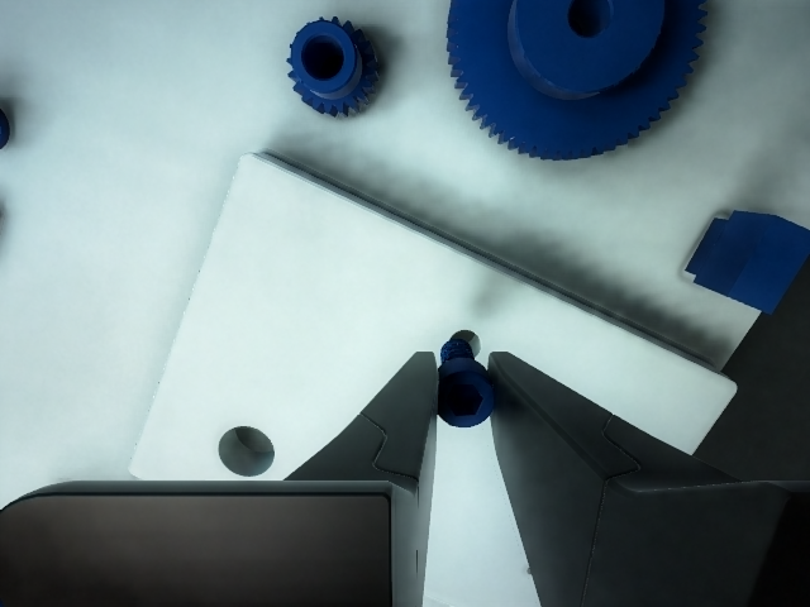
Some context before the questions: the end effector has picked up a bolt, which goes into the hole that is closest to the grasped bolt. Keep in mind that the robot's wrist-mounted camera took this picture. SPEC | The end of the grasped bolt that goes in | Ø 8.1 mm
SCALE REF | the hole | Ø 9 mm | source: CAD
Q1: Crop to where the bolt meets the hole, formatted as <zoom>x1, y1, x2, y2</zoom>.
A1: <zoom>380, 290, 520, 430</zoom>
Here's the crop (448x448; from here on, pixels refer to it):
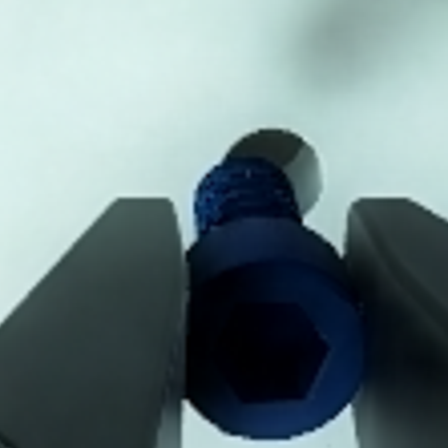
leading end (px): (244, 201)
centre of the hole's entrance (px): (271, 178)
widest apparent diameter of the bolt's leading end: 102 px
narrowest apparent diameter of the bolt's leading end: 95 px
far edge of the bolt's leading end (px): (254, 248)
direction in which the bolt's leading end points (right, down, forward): [0.04, -0.24, 0.97]
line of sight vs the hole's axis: 20 deg
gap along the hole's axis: 11.5 mm
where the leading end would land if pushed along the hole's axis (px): (235, 155)
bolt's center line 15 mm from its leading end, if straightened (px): (258, 274)

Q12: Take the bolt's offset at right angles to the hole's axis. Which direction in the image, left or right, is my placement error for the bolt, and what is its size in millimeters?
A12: Left, 2.7 mm

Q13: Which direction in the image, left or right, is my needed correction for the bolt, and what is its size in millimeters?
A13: Right, 2.7 mm

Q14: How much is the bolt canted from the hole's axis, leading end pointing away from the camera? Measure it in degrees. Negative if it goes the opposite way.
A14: 1

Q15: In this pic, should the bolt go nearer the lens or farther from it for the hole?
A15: Farther

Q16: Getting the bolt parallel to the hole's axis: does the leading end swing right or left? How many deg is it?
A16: 0 deg

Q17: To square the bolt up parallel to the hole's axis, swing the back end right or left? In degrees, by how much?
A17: 0 deg
